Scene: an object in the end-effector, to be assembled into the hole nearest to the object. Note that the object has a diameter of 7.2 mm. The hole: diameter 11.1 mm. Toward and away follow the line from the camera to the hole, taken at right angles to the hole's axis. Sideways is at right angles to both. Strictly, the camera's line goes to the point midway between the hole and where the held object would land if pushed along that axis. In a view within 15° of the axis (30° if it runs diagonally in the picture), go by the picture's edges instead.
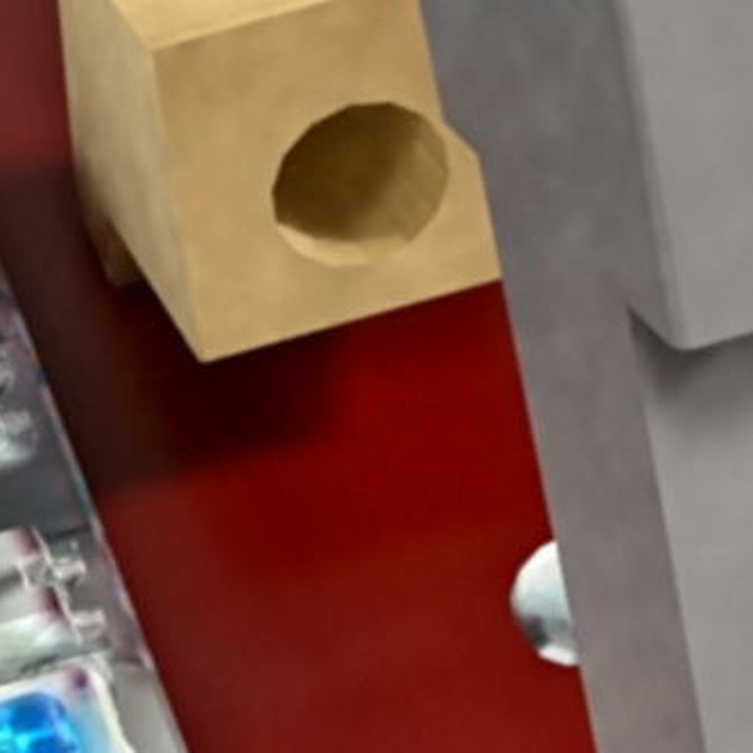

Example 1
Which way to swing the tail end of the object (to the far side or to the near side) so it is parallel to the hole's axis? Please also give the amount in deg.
3 degrees to the far side
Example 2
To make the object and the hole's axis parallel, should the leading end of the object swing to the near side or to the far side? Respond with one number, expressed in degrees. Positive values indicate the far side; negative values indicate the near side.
-3
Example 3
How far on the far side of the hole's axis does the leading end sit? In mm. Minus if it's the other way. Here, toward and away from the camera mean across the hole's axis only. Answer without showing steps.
8
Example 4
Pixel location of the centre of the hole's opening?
(360, 184)
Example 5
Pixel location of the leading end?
(572, 586)
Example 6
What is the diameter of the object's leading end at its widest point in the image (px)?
138
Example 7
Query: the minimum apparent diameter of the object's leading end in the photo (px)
107
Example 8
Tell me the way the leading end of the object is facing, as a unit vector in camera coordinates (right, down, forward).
[-0.11, -0.43, 0.90]
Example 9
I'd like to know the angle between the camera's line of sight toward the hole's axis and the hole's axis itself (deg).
33
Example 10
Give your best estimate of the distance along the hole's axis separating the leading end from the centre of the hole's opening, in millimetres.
32
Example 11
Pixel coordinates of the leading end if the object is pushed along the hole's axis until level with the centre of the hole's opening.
(366, 311)
